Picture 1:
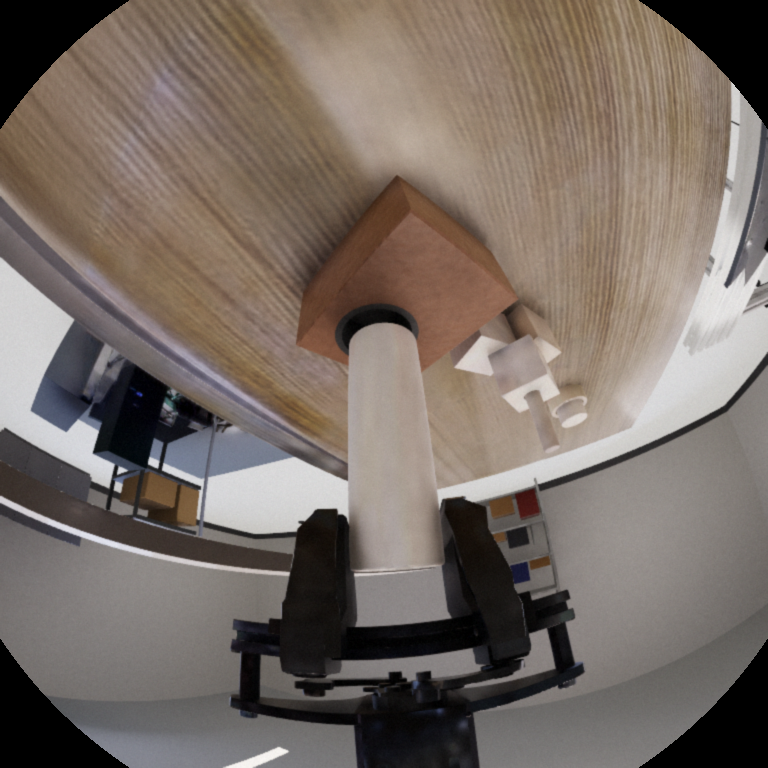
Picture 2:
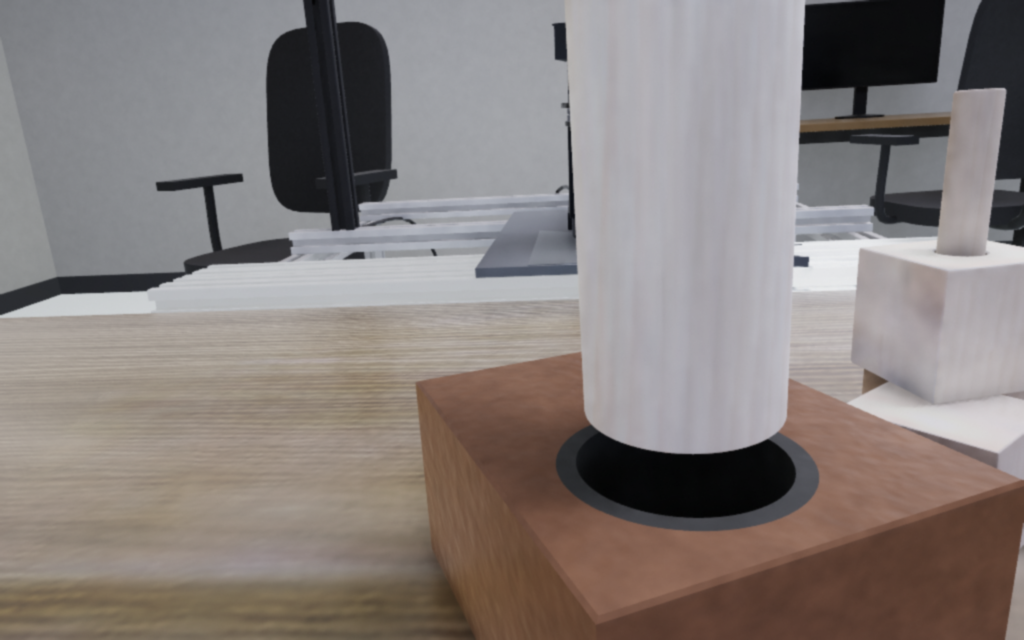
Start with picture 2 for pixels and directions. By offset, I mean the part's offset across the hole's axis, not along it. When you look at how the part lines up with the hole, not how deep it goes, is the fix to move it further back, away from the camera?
No

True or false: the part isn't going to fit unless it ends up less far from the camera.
True

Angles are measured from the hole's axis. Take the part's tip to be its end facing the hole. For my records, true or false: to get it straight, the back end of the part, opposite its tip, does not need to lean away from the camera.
False
